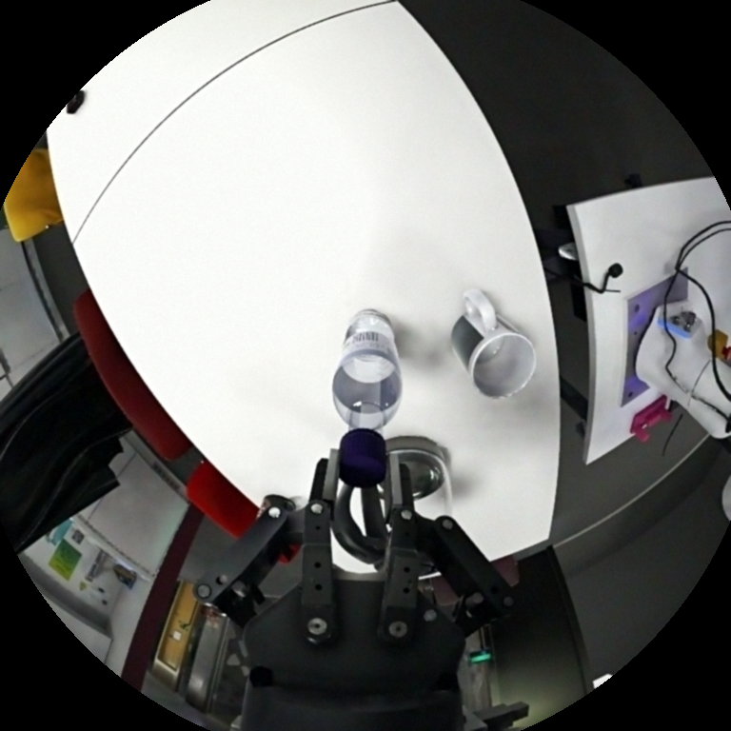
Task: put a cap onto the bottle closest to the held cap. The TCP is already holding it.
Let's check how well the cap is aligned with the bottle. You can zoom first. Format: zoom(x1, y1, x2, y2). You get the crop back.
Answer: zoom(310, 350, 450, 490)
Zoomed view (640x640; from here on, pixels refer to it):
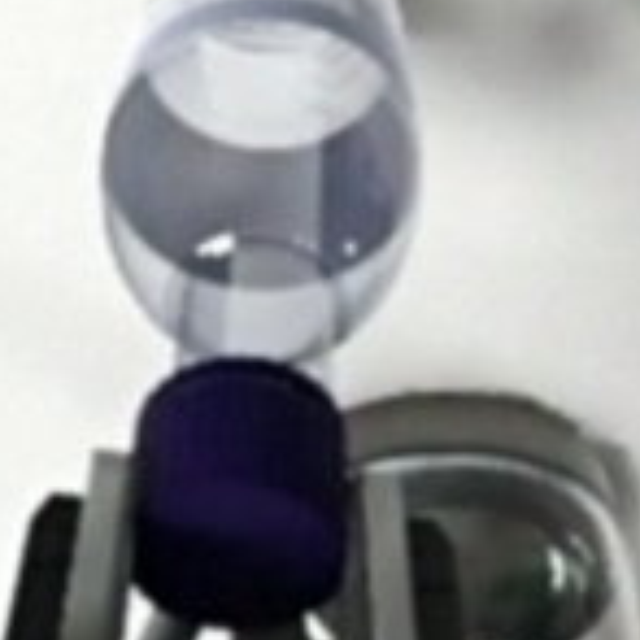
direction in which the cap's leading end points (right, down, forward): [0.02, -0.45, 0.89]
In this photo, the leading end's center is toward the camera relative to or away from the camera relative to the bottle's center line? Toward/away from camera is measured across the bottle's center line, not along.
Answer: toward
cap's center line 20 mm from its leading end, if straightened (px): (234, 538)
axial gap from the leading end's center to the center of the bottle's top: 34 mm
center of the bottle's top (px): (256, 312)
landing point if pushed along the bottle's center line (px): (248, 285)
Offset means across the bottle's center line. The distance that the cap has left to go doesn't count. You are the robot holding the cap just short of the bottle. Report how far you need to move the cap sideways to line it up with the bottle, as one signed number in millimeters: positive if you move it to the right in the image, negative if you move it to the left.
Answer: +2 mm
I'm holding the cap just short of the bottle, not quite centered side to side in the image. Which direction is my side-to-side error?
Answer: Leftward.
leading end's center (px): (240, 432)
